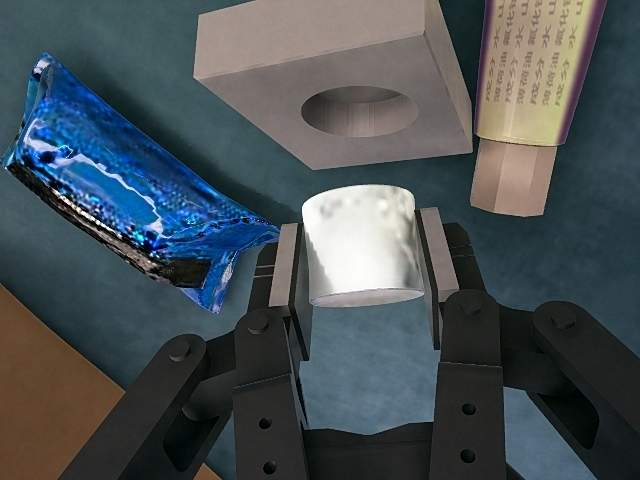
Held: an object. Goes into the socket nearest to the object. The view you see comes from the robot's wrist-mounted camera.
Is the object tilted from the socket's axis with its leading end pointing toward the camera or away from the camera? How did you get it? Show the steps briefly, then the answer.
If it were straight, the object would be seen about 74° from end-on
It's seen about 72° from end-on
Its back end leans 74 - 72 = 2° toward the camera, so its leading end points away from the camera
Answer: Away
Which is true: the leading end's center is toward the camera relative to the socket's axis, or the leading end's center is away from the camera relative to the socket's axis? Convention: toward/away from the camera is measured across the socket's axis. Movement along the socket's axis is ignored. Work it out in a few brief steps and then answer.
Leading end at (357, 203), socket at (359, 114)
Gap along the axis ≈ 26.8 mm
Pushed straight in, it lands at (359, 122)
Its miss has a component of 8.2 px away from the camera
Scale that way ≈ 1.36 px/mm
Offset = 8.2 / 1.36 = 6.0 mm
Answer: Away
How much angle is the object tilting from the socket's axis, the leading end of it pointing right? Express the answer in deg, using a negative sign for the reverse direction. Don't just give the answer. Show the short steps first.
Leading end at (357, 203)
20 mm back along its center line: (363, 267)
If it were straight, that would be at (356, 267)
The difference has a component of 7.5 px right
At about 3.34 px/mm, that's 7.5 / 3.34 = 2.2 mm
Its back end leans asin(2.2 / 20) = 6° that way, so its leading end points left
Answer: -6
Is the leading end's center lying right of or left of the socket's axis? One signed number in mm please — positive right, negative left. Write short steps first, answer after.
Leading end at (357, 203), socket at (359, 114)
Gap along the axis ≈ 26.8 mm
Pushed straight in, it lands at (359, 122)
Its miss has a component of 0.4 px right
Scale that way ≈ 3.2 px/mm
Offset = 0.4 / 3.2 = 0.1 mm
Answer: 0.1
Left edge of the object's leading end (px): (301, 208)
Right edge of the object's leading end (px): (413, 198)
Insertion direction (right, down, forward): [0.03, -0.98, 0.20]
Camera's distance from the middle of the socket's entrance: 16.8 cm
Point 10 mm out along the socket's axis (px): (358, 144)
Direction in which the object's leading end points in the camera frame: [-0.07, -0.97, 0.24]
